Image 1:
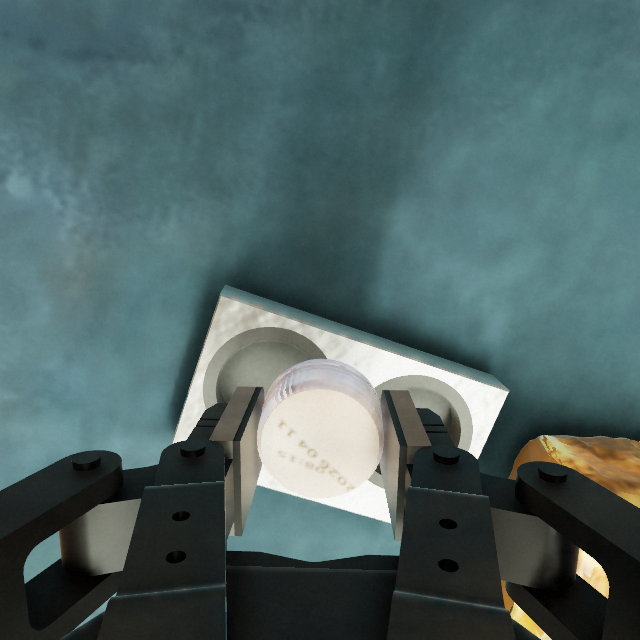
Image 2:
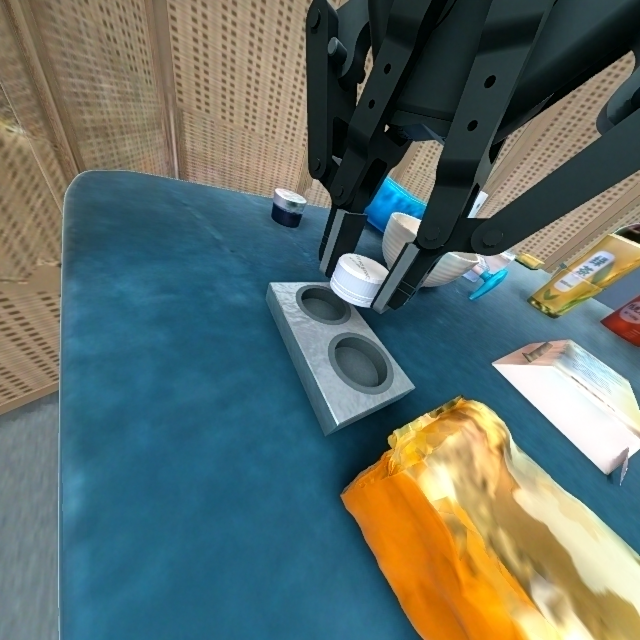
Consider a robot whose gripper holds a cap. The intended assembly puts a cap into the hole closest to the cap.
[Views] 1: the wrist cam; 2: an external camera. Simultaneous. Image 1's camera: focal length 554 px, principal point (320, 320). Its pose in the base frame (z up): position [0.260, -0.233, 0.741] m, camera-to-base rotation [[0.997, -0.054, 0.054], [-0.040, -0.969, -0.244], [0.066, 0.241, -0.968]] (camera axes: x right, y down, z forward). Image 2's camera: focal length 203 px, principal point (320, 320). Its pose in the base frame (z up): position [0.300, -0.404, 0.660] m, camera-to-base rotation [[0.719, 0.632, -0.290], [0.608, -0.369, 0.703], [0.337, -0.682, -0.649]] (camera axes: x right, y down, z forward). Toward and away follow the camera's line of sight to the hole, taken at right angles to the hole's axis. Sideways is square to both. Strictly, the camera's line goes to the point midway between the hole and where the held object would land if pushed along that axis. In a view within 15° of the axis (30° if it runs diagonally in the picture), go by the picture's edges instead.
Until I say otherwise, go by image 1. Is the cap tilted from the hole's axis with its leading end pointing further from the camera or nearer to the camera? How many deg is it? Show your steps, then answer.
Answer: Leading end at (322, 415)
10 mm back along its center line: (321, 430)
If it were straight, that would be at (324, 431)
The difference has a component of 0.9 px nearer to the camera
At about 3.54 px/mm, that's 0.9 / 3.54 = 0.3 mm
Its rear end leans asin(0.3 / 10) = 2° that way, so its leading end points further from the camera
Answer: 2° further

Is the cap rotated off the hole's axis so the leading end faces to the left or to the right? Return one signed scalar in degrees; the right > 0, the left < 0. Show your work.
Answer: Leading end at (322, 415)
10 mm back along its center line: (321, 430)
If it were straight, that would be at (324, 431)
The difference has a component of 3.2 px to the left
At about 3.84 px/mm, that's 3.2 / 3.84 = 0.8 mm
Its rear end leans asin(0.8 / 10) = 5° that way, so its leading end points to the right
Answer: 5

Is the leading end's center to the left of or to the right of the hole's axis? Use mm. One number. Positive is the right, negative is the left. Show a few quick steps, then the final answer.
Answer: Leading end at (322, 415), hole at (269, 391)
Gap along the axis ≈ 22.4 mm
Pushed straight in, it lands at (317, 386)
Its miss has a component of 47.5 px to the right
Scale that way ≈ 3.16 px/mm
Offset = 47.5 / 3.16 = 15.0 mm
Answer: 15.0
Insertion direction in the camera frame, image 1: [-0.07, -0.24, 0.97]
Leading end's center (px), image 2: (355, 291)
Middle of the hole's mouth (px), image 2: (324, 303)
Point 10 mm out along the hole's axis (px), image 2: (329, 292)
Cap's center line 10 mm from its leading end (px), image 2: (361, 276)
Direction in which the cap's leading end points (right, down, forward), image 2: [-0.29, 0.74, 0.60]
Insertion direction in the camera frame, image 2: [-0.34, 0.68, 0.65]
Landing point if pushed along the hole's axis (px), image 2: (340, 316)

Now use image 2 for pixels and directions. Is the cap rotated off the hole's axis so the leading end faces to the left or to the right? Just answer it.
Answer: Right

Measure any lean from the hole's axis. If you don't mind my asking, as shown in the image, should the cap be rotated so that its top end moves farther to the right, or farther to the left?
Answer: Its top end should move 4° farther to the right.
